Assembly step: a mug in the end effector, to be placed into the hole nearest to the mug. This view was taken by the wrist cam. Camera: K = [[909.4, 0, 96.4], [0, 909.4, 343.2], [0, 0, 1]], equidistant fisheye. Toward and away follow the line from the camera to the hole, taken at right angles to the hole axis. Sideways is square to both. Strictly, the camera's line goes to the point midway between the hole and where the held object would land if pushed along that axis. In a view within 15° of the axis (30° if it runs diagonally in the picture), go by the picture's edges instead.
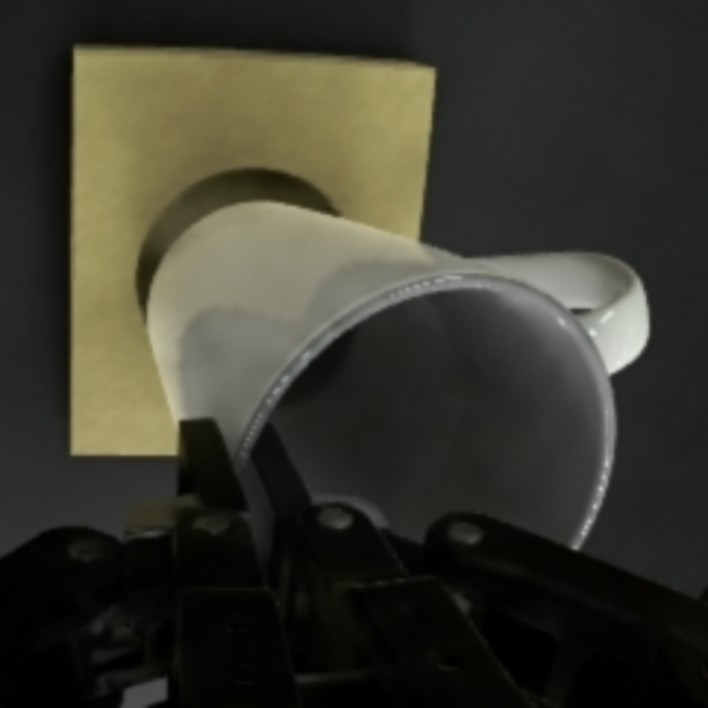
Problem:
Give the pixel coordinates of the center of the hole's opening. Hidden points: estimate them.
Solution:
(250, 280)
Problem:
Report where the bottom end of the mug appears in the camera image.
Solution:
(254, 308)
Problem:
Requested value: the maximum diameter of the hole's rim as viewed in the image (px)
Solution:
226 px
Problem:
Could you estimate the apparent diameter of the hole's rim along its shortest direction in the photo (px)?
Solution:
211 px
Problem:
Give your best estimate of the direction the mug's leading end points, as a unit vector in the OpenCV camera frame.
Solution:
[-0.11, -0.31, 0.95]
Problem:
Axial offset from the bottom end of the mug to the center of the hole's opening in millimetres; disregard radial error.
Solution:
Hard to tell from this far: roughly 6 to 36 mm. A closer look would settle it.
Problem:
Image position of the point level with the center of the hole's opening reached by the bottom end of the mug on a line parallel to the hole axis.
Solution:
(249, 298)
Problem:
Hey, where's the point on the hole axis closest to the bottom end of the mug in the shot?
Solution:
(255, 290)
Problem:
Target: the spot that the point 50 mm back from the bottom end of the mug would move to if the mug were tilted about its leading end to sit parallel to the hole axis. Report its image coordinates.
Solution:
(288, 375)
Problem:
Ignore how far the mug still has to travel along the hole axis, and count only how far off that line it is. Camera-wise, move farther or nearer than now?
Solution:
Nearer
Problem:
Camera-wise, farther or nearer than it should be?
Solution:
Farther
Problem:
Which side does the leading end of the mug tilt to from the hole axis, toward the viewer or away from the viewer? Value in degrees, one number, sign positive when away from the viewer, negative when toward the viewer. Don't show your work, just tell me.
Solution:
1
